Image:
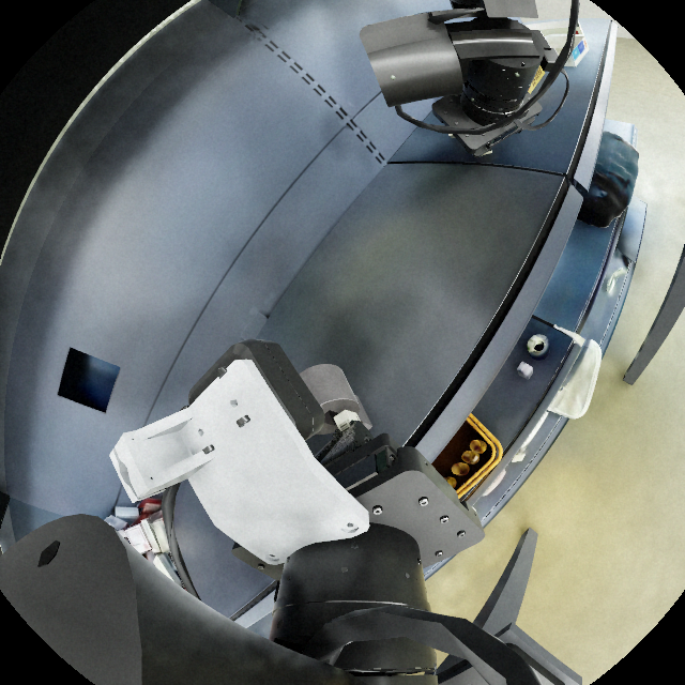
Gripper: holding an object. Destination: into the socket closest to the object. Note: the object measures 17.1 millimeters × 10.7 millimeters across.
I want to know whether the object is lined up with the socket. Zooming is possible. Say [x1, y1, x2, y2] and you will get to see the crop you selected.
[290, 350, 400, 460]
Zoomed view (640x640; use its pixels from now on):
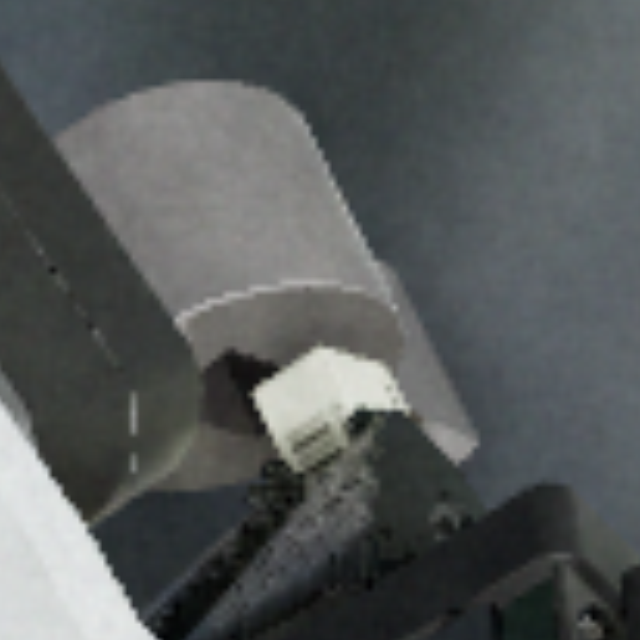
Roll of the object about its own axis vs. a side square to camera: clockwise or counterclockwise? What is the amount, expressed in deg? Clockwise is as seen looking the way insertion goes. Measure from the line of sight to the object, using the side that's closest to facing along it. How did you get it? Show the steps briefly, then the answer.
Across its leading end, its midline runs from (285, 400) to (353, 354)
Square to the camera, that would run from (279, 396) to (358, 358)
So it's rolled about 22° counterclockwise
So: Counterclockwise, 22°
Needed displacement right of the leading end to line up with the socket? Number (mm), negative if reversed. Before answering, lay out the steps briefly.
Leading end at (318, 377), socket at (243, 396)
Gap along the axis ≈ 4.2 mm
Pushed straight in, it lands at (307, 350)
Its miss has a component of 76.3 px right
Scale that way ≈ 8.04 px/mm
Offset = 76.3 / 8.04 = 9.5 mm
So: -9.5
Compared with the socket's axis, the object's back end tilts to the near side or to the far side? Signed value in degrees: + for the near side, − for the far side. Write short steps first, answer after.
If it were straight, the object would be seen about 60° from end-on
It's seen about 69° from end-on
Its back end leans 69 - 60 = 9° to the far side, so its leading end points to the near side
So: -9
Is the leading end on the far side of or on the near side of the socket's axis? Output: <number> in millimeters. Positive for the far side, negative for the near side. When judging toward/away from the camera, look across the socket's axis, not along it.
-4.5
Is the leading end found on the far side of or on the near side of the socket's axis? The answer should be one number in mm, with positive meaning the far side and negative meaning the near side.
-4.5
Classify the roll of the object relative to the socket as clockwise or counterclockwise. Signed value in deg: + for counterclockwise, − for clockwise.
-6
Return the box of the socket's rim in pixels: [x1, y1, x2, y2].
[155, 348, 328, 439]
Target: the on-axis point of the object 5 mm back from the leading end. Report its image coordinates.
(335, 411)
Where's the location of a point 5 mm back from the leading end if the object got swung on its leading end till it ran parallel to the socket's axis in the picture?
(333, 409)
